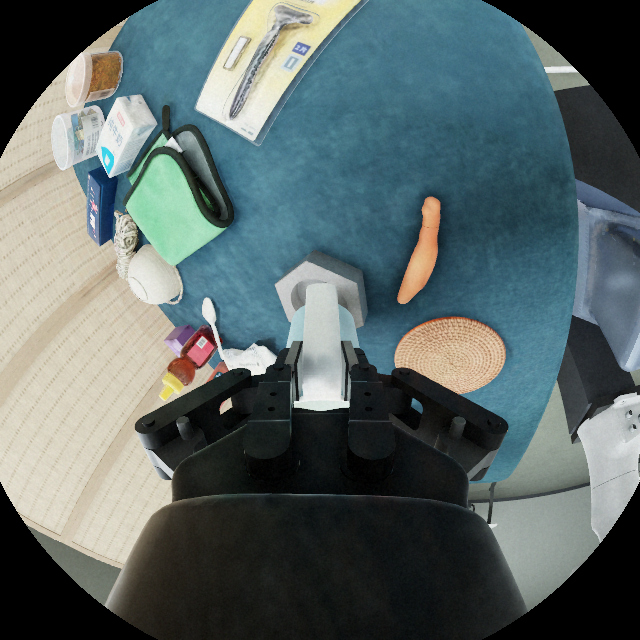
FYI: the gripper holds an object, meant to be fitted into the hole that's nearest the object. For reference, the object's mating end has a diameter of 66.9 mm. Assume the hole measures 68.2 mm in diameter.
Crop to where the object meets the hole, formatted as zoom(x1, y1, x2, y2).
zoom(220, 240, 430, 450)
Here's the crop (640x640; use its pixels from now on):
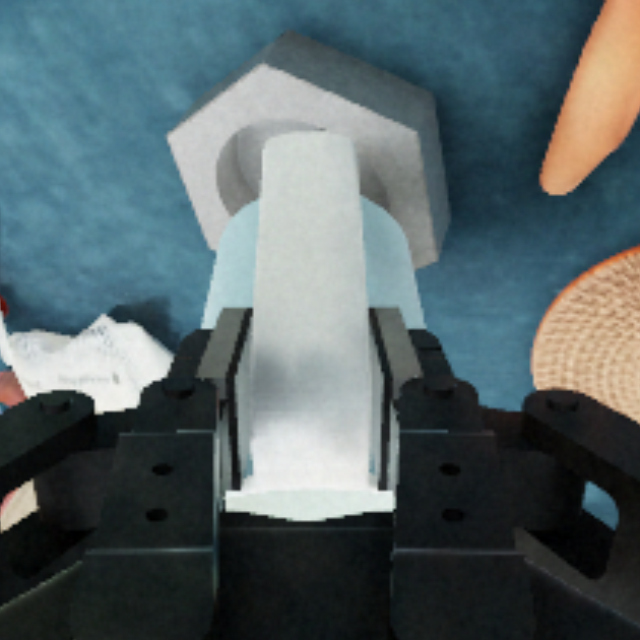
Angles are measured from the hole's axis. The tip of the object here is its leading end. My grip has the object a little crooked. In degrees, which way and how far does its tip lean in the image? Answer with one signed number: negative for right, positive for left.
18.7°
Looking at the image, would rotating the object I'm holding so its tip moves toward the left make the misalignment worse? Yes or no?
Yes
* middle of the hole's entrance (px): [299, 198]
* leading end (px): [313, 252]
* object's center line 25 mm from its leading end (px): [313, 310]
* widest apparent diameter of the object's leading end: 186 px
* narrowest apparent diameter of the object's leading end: 126 px
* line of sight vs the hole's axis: 43.6°
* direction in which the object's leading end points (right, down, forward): [0.01, -0.73, 0.68]
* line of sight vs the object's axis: 47.8°
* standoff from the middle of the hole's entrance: 25.2 mm
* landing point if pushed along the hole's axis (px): [335, 207]
